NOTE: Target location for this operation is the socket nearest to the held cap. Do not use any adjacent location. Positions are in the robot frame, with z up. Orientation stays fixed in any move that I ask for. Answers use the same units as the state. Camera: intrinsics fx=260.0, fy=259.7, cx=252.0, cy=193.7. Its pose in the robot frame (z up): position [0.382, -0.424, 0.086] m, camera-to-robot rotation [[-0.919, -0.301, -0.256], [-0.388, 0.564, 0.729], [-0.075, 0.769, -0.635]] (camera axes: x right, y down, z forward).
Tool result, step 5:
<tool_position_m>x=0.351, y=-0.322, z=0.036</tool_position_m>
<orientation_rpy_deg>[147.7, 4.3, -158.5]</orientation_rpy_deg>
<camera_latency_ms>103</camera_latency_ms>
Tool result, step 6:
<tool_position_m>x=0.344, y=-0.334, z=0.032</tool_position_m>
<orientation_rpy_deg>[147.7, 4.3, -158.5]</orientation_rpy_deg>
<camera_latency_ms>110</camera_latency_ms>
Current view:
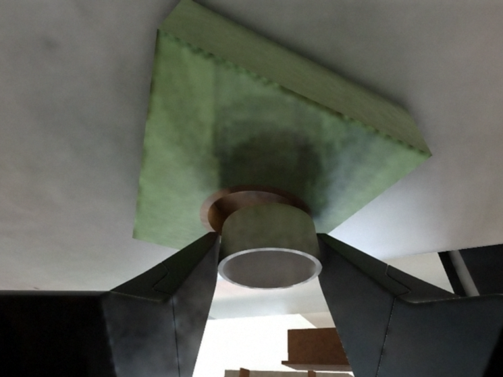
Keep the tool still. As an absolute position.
x=0.344, y=-0.334, z=0.032
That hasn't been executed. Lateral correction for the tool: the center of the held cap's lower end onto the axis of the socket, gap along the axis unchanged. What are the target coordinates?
x=0.349, y=-0.332, z=0.032
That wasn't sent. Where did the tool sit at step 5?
x=0.351, y=-0.322, z=0.036
